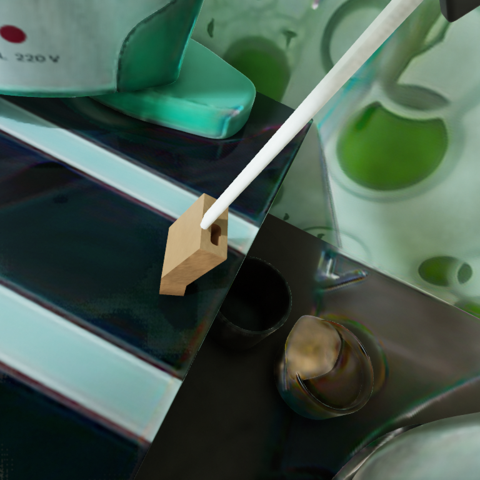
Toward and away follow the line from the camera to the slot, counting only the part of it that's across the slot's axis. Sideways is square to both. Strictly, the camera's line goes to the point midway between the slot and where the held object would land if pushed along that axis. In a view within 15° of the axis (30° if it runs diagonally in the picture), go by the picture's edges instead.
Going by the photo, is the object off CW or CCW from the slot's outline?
It's off 15° CW.

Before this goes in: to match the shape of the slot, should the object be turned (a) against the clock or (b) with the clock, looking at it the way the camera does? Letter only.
a

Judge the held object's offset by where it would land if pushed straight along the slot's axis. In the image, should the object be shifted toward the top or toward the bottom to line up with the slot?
Toward the bottom

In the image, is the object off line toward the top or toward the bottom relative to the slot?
Toward the top

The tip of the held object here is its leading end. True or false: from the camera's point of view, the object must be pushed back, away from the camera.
True

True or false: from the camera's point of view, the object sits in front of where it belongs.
True

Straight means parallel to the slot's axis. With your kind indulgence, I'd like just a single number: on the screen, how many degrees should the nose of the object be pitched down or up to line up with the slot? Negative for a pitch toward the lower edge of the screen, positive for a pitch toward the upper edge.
+5°

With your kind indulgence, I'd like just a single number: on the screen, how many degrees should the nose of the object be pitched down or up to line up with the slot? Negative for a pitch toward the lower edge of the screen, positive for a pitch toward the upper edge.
+5°

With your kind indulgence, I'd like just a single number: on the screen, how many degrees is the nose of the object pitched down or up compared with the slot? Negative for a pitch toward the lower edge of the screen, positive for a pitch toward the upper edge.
-5°

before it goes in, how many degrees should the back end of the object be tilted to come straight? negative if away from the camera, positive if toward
-3°
